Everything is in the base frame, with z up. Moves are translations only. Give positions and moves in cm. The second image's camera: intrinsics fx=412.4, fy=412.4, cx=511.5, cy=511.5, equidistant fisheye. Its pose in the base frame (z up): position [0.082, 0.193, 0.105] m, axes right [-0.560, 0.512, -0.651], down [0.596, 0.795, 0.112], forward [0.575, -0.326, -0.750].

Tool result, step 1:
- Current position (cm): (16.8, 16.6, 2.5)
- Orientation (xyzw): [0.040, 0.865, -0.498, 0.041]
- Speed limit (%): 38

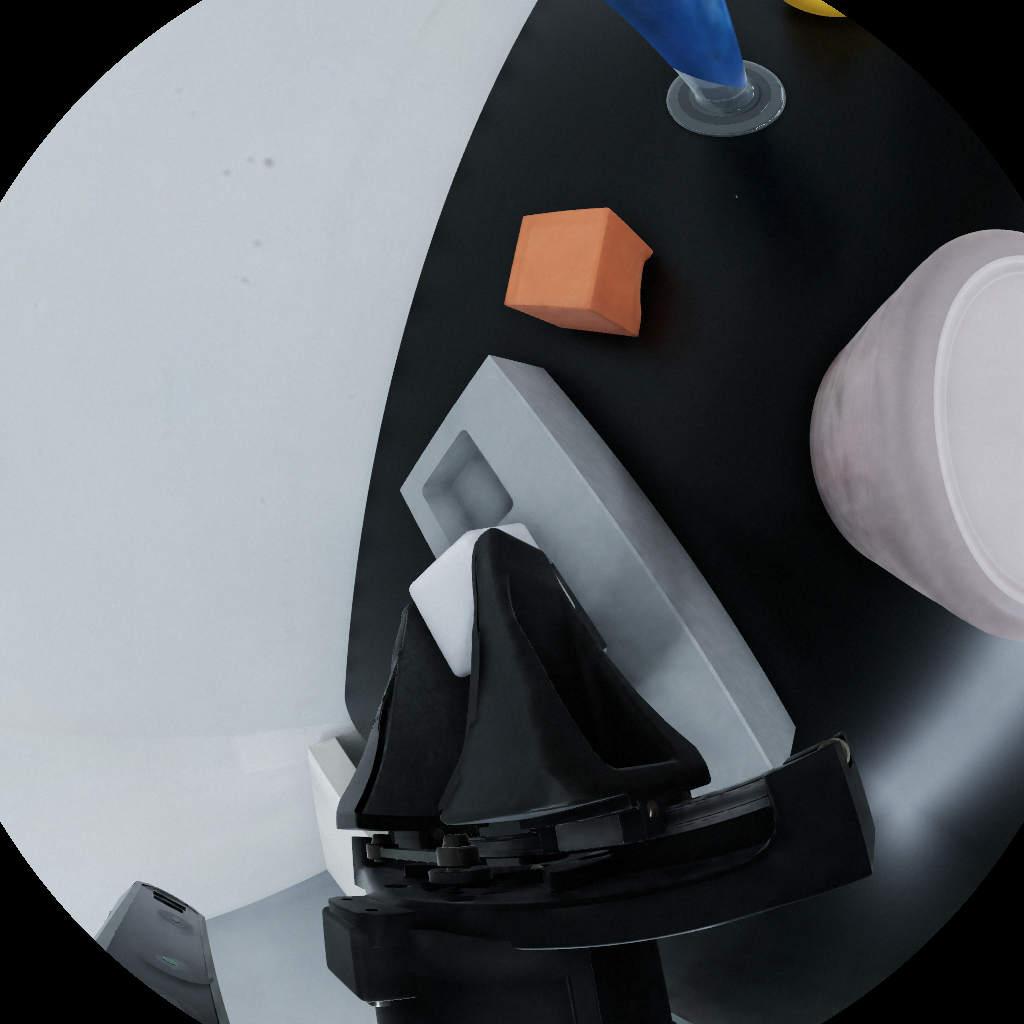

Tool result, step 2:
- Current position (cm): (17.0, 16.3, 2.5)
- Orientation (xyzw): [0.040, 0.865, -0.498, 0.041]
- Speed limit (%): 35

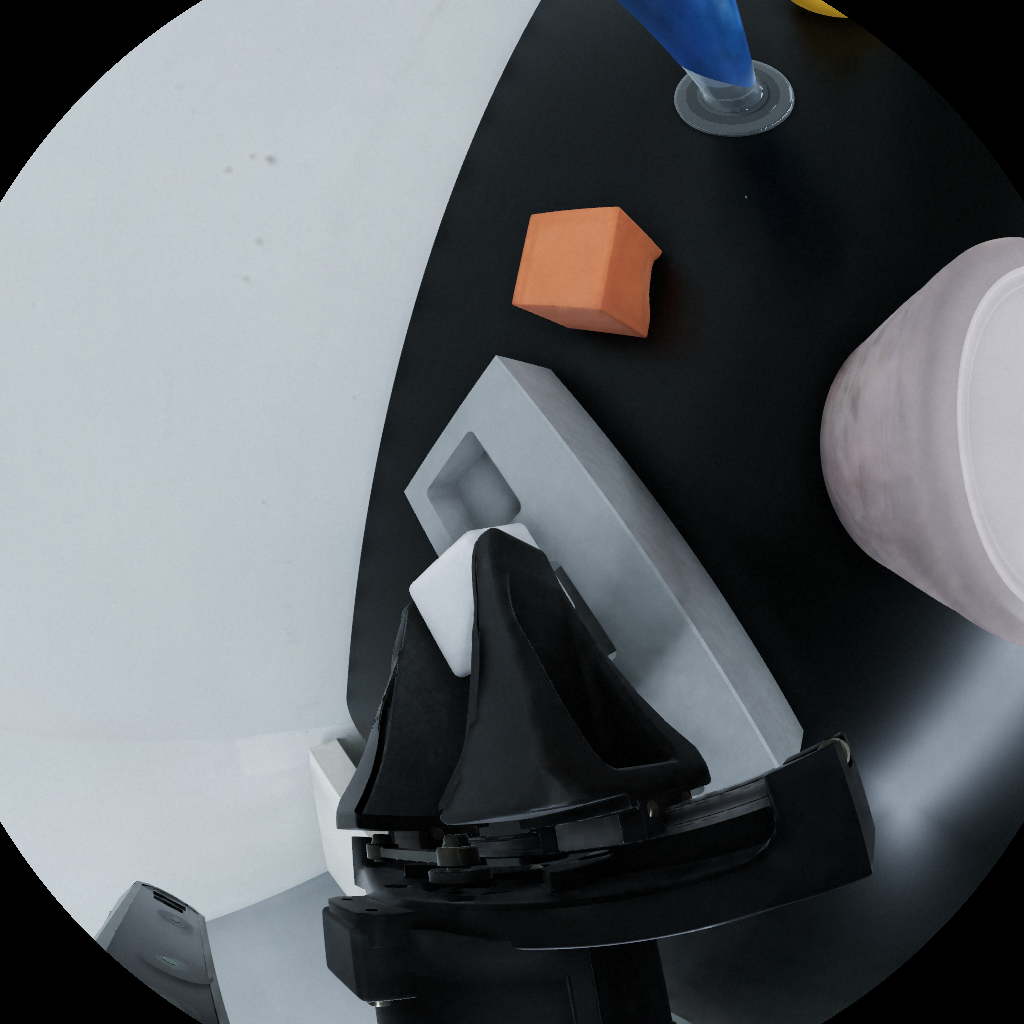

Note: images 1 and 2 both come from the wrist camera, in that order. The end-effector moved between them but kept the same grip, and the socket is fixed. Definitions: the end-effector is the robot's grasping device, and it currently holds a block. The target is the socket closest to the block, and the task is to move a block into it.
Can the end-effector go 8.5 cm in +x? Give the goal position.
(25.5, 16.3, 2.5)

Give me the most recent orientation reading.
[0.040, 0.865, -0.498, 0.041]

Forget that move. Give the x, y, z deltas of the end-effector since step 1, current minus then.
(0.2, -0.3, 0.0)

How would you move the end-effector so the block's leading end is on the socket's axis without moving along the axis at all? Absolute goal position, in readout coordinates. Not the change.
(17.4, 18.0, 2.5)
